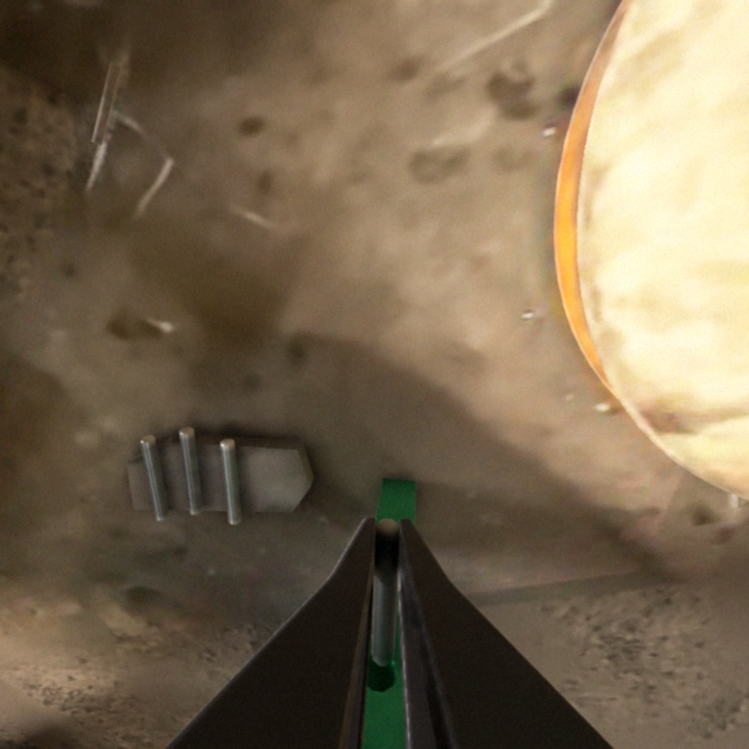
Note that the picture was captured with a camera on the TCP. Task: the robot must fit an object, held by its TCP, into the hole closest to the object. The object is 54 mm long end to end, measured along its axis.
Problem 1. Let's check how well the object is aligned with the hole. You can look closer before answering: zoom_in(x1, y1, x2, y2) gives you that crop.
zoom_in(310, 570, 450, 710)
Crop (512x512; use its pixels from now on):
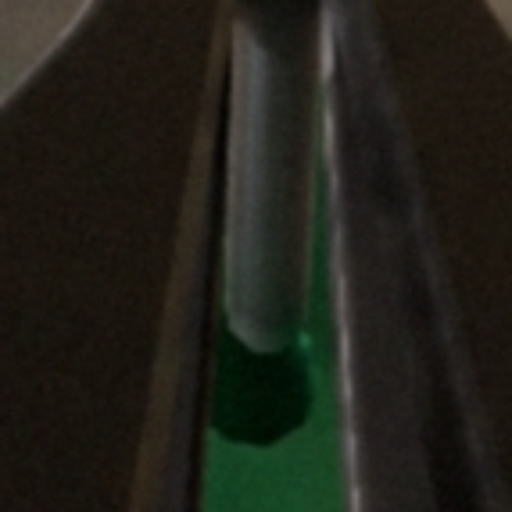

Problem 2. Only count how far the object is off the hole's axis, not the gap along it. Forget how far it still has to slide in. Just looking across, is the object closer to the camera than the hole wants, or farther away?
farther away
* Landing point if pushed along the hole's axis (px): (265, 336)

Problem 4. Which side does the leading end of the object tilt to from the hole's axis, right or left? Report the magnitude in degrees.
0°
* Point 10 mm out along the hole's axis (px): (257, 292)
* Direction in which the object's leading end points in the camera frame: [-0.02, 0.94, 0.34]
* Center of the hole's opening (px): (253, 372)
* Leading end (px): (266, 318)
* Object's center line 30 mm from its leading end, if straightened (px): (278, 65)
